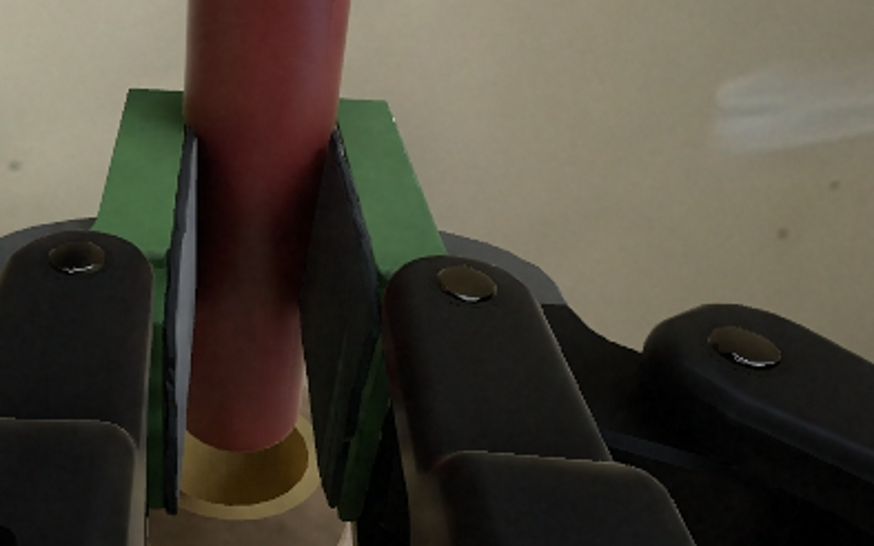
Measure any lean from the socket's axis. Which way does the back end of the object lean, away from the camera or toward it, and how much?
Toward the camera, 8 degrees.
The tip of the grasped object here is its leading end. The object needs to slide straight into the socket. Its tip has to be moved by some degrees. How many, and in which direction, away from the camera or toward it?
8 degrees, toward the camera.
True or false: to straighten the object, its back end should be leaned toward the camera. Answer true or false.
false
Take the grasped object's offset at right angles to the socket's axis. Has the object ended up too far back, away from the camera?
Yes
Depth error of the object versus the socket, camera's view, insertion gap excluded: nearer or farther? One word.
farther
